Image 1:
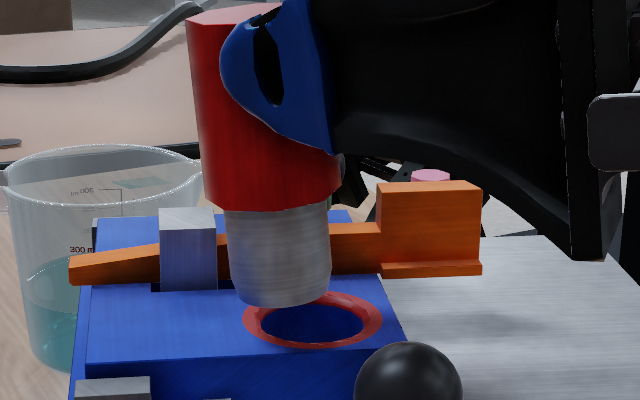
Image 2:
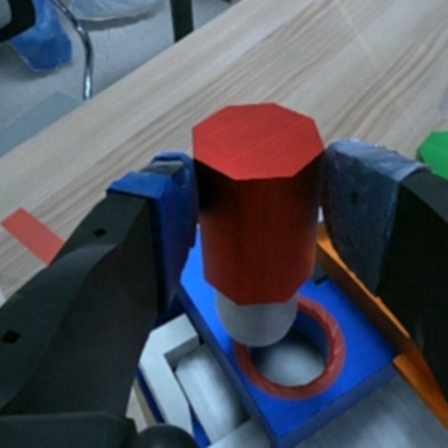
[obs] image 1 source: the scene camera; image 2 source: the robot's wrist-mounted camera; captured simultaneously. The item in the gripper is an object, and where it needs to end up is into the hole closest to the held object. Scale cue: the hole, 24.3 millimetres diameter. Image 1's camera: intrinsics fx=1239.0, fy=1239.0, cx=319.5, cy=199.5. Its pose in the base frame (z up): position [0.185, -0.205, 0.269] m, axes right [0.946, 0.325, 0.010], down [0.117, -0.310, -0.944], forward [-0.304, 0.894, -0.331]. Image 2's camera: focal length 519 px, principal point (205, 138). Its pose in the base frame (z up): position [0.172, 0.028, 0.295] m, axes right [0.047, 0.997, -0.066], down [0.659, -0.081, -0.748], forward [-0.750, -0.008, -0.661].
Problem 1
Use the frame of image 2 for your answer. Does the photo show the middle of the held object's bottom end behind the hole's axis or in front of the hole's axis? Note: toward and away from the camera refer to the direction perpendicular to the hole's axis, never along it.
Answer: behind
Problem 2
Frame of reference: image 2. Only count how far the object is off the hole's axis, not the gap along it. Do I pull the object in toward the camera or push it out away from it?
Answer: Pull it in toward the camera, 2 mm.
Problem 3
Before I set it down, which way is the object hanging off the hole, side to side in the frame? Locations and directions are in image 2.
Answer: Left
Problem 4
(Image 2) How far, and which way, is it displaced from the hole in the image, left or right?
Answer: 10 mm left
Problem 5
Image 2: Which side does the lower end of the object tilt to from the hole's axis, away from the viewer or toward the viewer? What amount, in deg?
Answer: toward, 6°
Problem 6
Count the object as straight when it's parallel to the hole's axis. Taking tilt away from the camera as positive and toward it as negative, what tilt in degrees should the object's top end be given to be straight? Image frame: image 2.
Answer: -6°
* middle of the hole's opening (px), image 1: (312, 317)
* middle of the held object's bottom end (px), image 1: (283, 291)
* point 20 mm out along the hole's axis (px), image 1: (313, 238)
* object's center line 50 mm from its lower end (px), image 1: (261, 75)
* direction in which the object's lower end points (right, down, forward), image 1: [0.08, 0.96, 0.28]
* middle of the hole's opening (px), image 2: (288, 341)
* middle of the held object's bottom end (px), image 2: (256, 315)
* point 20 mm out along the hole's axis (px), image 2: (291, 306)
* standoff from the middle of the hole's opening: 10 mm
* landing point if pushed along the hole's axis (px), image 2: (256, 332)
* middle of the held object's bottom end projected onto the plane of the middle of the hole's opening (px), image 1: (283, 330)
